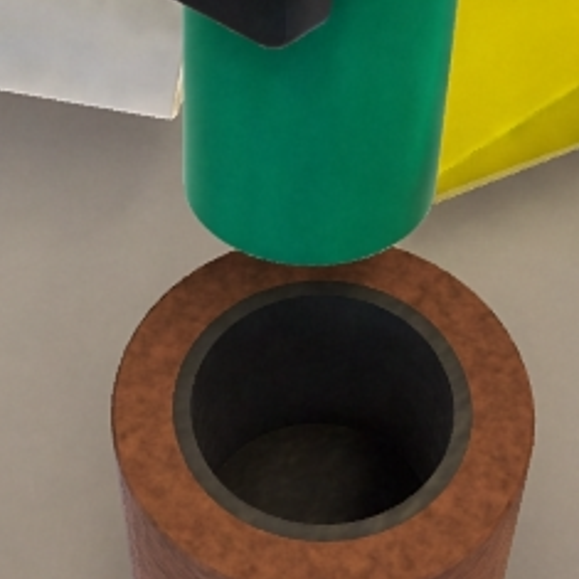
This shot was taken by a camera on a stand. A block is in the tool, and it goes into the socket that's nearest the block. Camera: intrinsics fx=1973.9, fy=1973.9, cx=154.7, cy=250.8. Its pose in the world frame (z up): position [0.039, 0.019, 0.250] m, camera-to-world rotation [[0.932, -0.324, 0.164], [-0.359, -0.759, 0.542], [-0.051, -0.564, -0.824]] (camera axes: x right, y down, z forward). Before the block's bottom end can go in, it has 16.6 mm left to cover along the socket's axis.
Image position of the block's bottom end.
(309, 186)
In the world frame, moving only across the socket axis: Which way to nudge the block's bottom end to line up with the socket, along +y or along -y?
-y
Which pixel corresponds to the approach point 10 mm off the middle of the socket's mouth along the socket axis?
(323, 360)
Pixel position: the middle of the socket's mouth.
(321, 405)
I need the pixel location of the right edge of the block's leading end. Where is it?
(437, 191)
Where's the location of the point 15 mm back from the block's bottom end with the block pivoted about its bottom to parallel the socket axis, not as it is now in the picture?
(311, 104)
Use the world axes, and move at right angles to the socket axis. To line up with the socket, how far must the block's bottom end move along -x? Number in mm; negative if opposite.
+6.2
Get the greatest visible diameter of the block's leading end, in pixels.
251 px
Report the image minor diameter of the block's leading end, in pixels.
160 px
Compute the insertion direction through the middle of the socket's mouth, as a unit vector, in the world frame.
[0.00, 0.00, -1.00]
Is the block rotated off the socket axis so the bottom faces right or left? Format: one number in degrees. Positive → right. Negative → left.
-1
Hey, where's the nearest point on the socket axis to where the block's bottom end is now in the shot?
(324, 328)
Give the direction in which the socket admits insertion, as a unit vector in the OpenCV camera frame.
[0.05, 0.56, 0.82]
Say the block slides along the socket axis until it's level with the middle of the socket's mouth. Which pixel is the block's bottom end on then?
(307, 267)
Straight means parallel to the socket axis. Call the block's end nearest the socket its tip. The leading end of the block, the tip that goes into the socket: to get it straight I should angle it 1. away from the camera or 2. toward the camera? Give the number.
1
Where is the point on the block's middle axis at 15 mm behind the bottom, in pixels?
(314, 80)
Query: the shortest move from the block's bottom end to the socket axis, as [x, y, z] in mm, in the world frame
[-6.2, -18.2, 0.0]
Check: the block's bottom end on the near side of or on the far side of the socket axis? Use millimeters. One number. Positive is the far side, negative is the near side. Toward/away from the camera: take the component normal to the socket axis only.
+19.1
